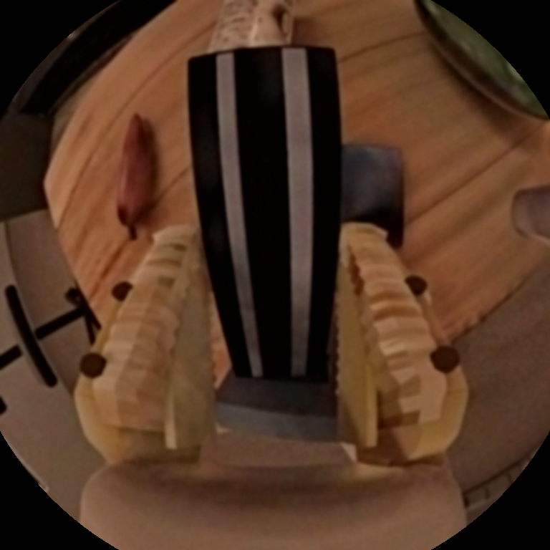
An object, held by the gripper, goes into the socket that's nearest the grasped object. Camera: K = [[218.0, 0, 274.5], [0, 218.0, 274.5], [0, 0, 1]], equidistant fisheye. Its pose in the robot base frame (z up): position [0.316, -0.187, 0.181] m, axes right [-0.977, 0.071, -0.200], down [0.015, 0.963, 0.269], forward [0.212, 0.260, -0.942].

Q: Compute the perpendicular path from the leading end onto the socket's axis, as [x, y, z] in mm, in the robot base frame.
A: [-6.6, 0.1, 0.7]

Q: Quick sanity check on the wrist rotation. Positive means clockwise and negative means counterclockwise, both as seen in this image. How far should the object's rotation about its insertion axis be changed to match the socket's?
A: 10.8°

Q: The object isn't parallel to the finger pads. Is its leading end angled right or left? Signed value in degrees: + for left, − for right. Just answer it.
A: 0.1

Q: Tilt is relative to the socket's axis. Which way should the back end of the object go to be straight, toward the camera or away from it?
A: Away from the camera, by 12.9°.

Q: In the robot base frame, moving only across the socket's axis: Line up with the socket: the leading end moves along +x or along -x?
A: -x

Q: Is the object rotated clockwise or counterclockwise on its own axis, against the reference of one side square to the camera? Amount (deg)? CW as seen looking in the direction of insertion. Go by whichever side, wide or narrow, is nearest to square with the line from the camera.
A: Clockwise, 1.8 degrees

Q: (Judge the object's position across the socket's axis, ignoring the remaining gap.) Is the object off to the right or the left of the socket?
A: It's off to the left.

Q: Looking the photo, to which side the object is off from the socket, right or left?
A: Left

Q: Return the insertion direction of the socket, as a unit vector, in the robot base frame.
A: [0.02, 1.00, 0.00]
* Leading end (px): [278, 360]
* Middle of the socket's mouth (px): [288, 365]
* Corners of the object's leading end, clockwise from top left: [240, 345], [316, 342], [323, 375], [235, 378]
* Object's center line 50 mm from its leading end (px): [275, 299]
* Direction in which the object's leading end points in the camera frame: [0.05, 0.88, 0.47]
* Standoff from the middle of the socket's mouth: 3.7 mm
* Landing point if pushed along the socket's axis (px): [278, 364]
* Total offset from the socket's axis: 6.7 mm
